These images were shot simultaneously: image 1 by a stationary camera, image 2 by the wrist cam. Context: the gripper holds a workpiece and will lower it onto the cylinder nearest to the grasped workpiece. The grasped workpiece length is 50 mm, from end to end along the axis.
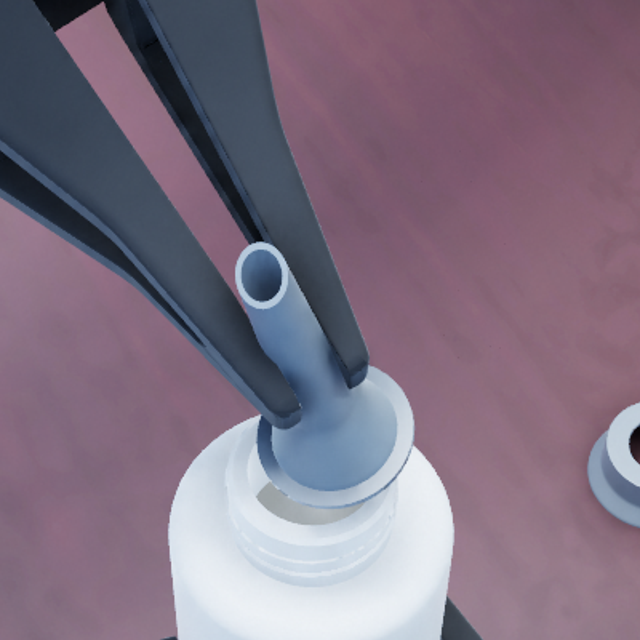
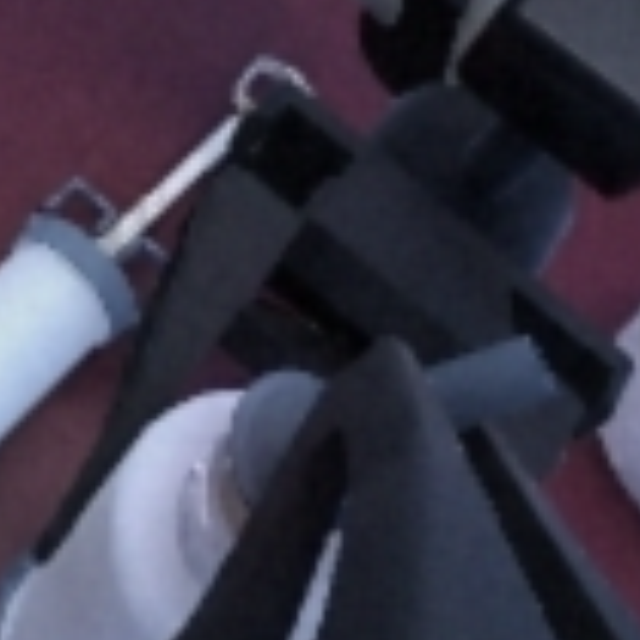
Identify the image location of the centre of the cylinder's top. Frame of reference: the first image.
(312, 469)
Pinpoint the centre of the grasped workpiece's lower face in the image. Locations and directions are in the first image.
(335, 435)
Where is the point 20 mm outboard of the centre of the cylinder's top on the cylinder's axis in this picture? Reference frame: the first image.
(312, 391)
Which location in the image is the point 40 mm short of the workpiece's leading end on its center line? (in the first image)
(274, 303)
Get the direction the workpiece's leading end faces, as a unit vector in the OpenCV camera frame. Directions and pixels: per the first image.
[0.23, 0.37, 0.90]
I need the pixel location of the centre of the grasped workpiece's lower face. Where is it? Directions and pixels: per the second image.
(296, 454)
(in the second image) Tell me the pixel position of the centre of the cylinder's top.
(282, 498)
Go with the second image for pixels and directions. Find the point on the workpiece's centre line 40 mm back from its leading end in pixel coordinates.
(495, 380)
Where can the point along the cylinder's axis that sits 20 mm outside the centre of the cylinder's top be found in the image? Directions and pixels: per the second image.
(335, 454)
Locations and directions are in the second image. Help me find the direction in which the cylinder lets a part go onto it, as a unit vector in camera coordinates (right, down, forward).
[-0.35, 0.59, 0.73]
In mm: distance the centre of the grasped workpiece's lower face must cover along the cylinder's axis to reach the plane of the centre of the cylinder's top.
9.9 mm
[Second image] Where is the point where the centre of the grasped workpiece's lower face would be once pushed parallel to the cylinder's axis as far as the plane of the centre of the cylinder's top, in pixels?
(272, 475)
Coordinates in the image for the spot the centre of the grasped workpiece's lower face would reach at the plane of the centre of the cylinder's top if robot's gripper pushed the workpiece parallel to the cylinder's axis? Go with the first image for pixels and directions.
(335, 472)
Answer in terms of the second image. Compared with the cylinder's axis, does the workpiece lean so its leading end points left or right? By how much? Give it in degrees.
left, 14°
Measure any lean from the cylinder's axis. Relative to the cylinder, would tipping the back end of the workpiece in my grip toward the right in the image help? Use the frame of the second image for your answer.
No
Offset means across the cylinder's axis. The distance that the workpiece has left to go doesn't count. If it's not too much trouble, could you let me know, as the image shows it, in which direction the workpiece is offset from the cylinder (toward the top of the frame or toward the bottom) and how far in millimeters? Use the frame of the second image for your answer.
Toward the top of the frame, 3.0 mm
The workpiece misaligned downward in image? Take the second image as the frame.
No
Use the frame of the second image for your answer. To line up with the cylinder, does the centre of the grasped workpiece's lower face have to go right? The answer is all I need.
yes
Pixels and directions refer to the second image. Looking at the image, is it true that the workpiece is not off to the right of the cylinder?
Yes
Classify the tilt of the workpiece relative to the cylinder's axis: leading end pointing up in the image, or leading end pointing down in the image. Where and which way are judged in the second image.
up
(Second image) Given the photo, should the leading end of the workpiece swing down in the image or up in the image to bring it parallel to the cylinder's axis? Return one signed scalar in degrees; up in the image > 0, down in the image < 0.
-4
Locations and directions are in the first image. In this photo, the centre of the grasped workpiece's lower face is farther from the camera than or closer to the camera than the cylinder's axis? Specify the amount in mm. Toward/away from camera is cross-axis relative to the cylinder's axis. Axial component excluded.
closer, 0.6 mm
